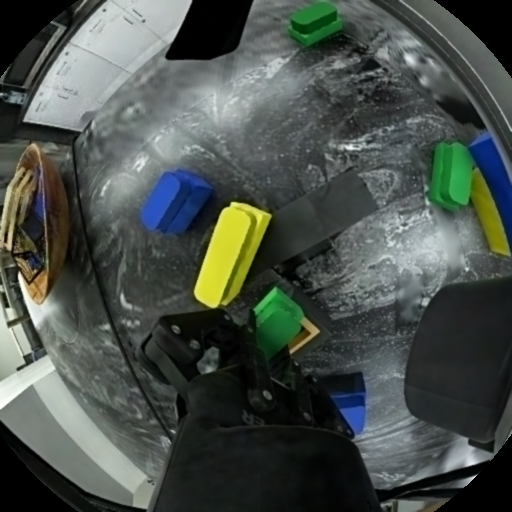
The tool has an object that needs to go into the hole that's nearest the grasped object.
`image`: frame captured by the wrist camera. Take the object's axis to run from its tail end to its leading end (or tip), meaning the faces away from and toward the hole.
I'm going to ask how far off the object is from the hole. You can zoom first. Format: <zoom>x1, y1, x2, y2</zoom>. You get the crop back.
<zoom>190, 240, 370, 420</zoom>
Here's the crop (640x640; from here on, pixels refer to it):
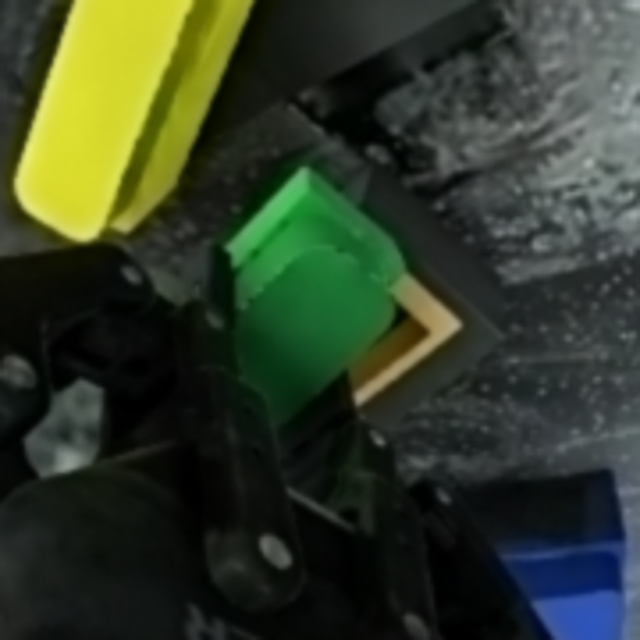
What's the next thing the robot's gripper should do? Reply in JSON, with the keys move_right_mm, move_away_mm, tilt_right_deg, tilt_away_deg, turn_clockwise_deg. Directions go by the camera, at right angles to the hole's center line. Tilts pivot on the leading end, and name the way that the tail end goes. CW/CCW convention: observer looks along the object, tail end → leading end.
{"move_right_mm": 17.8, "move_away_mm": 22.1, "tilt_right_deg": -14, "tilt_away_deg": 6, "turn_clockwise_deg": 0}
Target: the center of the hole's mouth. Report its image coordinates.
(307, 362)
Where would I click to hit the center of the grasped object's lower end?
(265, 290)
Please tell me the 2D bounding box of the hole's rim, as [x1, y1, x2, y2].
[194, 254, 432, 450]
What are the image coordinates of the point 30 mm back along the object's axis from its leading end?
(268, 350)
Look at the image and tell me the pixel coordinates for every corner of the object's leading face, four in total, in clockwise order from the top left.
(305, 163), (395, 241), (229, 398), (140, 332)
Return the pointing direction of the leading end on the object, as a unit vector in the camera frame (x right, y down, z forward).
[0.01, -0.16, 0.99]
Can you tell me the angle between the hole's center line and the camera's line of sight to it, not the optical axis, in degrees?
35°
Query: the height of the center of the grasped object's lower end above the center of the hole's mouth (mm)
9.0 mm
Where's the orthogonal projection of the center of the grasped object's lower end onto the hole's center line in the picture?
(301, 380)
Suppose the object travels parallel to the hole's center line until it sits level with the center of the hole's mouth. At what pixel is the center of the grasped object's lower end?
(273, 274)
